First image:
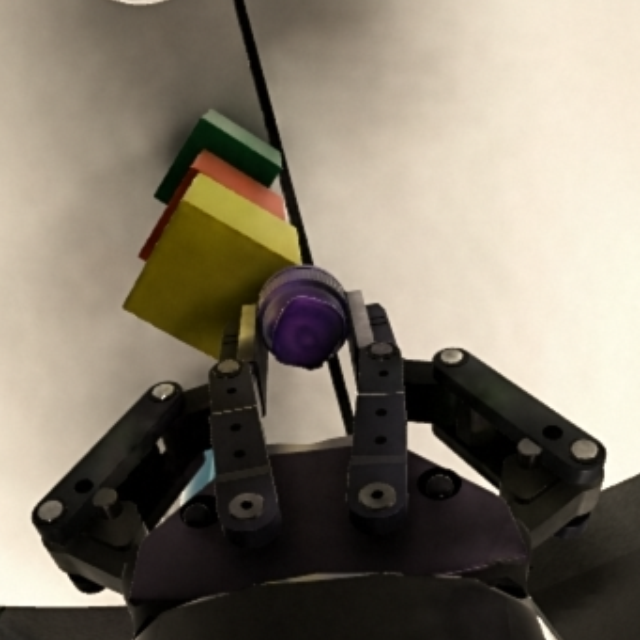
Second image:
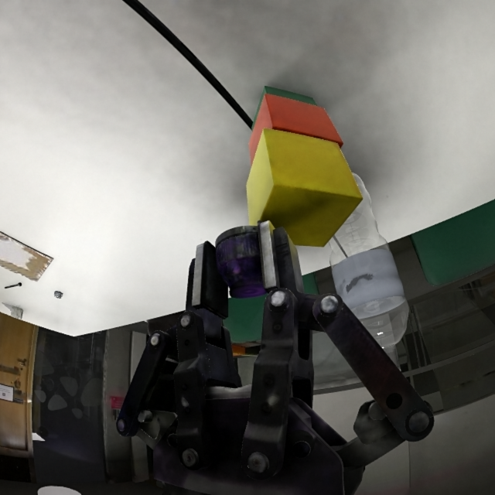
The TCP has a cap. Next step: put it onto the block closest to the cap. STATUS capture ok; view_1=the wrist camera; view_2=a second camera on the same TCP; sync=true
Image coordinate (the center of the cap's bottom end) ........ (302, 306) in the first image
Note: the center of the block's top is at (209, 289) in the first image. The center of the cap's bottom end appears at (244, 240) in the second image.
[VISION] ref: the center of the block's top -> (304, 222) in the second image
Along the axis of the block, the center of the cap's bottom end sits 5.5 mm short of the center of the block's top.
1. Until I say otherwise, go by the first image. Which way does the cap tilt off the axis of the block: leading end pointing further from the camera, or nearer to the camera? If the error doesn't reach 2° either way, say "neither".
further
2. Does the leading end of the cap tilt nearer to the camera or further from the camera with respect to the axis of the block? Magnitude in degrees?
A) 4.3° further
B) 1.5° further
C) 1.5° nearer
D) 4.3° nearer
A
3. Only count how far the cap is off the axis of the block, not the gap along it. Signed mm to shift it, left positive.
34 mm
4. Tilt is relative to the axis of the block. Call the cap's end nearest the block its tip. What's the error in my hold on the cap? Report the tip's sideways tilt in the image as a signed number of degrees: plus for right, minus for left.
1.8°
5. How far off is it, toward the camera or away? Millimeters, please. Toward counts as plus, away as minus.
-2 mm
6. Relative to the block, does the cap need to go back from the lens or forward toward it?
Forward toward the lens, 2 mm.
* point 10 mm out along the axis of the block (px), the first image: (206, 300)
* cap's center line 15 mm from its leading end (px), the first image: (304, 322)
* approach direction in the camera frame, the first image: [-0.05, -0.24, 0.97]
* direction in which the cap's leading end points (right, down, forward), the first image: [-0.02, -0.16, 0.99]
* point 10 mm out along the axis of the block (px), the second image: (308, 237)
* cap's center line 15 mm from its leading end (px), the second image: (247, 266)
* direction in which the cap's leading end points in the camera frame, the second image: [-0.11, -0.88, 0.46]
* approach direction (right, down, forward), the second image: [-0.06, -0.86, 0.51]
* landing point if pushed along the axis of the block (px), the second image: (243, 232)
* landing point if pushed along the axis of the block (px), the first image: (302, 300)
